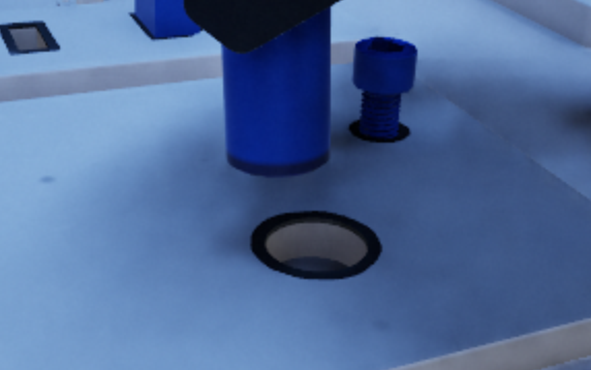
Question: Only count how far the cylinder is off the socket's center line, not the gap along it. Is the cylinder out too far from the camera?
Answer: No
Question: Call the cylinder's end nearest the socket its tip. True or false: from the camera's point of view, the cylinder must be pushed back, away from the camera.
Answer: True
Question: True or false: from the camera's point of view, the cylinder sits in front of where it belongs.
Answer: True
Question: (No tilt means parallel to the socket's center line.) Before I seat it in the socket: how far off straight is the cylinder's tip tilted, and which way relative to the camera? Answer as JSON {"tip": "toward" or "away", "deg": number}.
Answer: {"tip": "toward", "deg": 4}
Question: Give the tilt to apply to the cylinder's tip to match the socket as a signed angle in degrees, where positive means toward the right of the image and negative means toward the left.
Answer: -3°
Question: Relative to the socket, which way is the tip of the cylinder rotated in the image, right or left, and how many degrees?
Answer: Right, 3 degrees
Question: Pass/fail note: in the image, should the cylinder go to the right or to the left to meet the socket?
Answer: To the right
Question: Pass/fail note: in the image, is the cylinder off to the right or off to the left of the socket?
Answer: Off to the left
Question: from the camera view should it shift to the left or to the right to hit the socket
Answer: to the right
